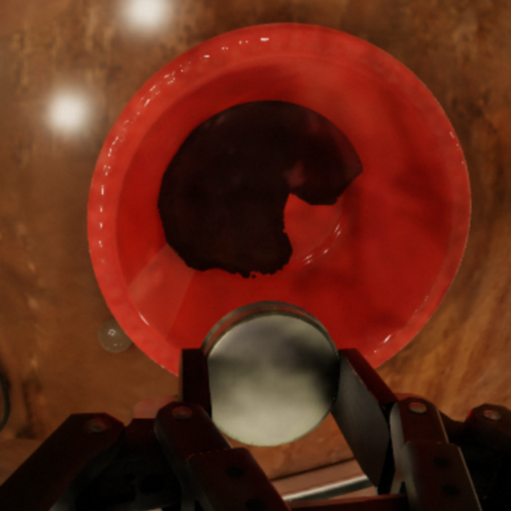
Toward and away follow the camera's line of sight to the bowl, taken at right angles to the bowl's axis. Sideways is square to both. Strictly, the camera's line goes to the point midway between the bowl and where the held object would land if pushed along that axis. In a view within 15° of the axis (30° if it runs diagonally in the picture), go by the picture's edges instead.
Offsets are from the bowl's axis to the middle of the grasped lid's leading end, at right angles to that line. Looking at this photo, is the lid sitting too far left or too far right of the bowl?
It's sitting too far left.
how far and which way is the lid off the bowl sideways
22.4 mm left
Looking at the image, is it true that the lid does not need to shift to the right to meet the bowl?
No
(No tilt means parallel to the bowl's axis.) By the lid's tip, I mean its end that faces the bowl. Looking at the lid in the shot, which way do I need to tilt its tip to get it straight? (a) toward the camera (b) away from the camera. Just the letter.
a
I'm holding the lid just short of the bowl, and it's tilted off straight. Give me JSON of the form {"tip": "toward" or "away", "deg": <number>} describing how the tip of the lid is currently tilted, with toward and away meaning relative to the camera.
{"tip": "away", "deg": 16}
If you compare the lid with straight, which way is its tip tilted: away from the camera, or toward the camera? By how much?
Away from the camera, 16 degrees
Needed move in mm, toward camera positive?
21.8 mm
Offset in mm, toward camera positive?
-21.8 mm
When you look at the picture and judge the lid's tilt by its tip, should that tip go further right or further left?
The tip should go further right.
